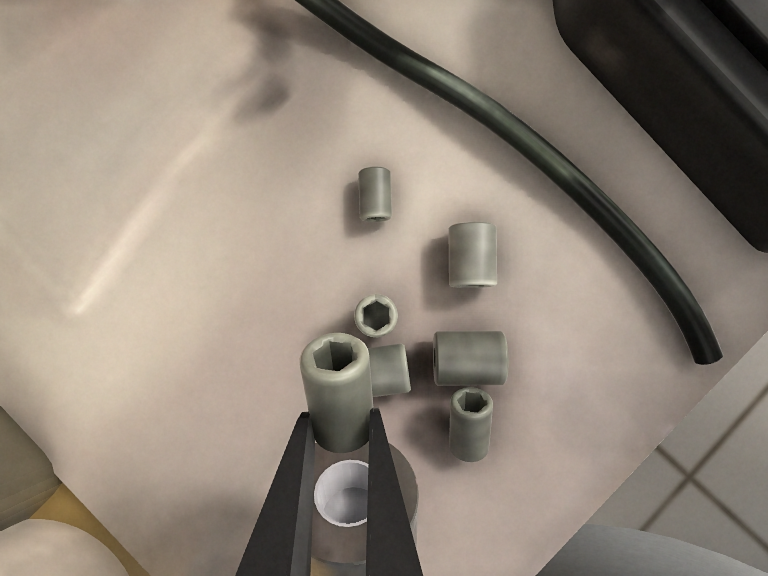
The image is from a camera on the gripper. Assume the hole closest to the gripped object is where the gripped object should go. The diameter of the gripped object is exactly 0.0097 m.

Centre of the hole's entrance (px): (349, 491)
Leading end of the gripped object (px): (344, 429)
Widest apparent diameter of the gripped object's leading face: 63 px
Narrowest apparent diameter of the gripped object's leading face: 50 px
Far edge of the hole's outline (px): (345, 462)
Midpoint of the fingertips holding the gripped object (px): (342, 405)
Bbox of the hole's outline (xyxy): [317, 462, 381, 523]
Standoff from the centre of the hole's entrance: 24 mm
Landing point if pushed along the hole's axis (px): (353, 502)
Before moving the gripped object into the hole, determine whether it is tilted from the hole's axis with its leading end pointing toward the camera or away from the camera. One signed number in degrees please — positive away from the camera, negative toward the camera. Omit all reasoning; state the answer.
-5.3
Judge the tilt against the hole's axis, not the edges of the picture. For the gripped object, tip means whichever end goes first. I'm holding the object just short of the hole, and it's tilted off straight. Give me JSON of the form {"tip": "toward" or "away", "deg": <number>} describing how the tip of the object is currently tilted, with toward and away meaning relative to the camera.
{"tip": "toward", "deg": 5.3}
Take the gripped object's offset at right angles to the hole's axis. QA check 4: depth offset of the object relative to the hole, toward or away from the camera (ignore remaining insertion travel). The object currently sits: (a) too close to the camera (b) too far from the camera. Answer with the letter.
a
